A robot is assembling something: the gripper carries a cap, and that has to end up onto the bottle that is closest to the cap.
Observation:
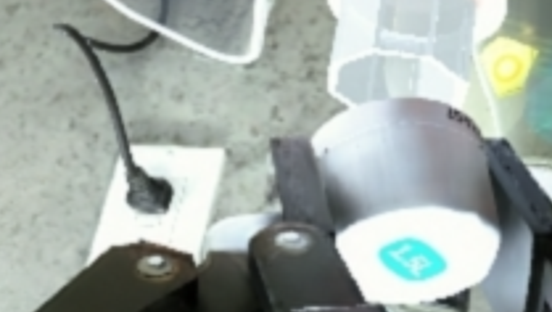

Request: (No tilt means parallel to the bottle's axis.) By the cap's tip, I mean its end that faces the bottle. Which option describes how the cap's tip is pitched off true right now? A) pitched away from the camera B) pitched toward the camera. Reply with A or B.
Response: A
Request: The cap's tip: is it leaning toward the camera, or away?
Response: away
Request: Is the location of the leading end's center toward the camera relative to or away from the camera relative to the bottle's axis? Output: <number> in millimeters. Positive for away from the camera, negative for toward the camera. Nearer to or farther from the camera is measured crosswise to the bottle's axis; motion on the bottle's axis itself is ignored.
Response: +8
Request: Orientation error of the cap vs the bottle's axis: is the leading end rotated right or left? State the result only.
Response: Left
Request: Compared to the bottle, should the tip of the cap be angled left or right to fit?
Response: Right.
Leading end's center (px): [393, 153]
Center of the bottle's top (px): [395, 88]
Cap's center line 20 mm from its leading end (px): [410, 249]
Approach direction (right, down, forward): [0.22, -0.84, 0.49]
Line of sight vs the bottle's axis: 59°
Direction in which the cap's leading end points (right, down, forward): [0.00, -0.72, 0.69]
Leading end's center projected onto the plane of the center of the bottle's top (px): [399, 109]
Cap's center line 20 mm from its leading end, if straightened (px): [379, 259]
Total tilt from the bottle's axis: 18°
